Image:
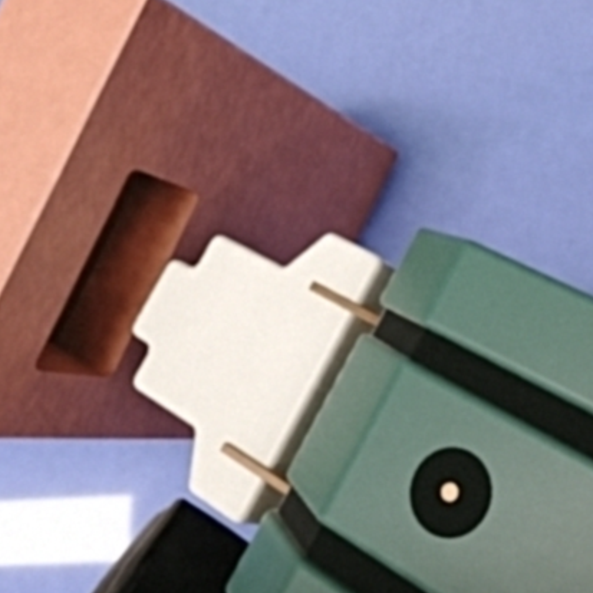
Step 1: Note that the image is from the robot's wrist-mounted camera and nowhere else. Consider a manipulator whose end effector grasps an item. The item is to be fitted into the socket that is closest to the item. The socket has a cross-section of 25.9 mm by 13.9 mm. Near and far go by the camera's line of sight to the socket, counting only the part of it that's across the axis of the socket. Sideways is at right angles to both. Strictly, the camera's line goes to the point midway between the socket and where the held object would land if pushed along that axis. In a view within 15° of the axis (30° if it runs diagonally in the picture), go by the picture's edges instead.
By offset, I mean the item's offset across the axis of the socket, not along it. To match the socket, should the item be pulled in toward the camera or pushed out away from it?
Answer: Pulled in
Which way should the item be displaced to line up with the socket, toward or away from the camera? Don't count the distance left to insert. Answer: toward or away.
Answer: toward
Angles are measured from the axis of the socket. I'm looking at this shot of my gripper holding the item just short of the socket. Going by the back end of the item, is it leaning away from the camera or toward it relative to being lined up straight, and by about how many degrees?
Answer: Toward the camera, 4.5°
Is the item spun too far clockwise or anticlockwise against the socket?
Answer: clockwise
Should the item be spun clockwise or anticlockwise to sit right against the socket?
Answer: anticlockwise
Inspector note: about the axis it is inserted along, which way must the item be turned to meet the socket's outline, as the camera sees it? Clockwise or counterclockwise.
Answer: counterclockwise
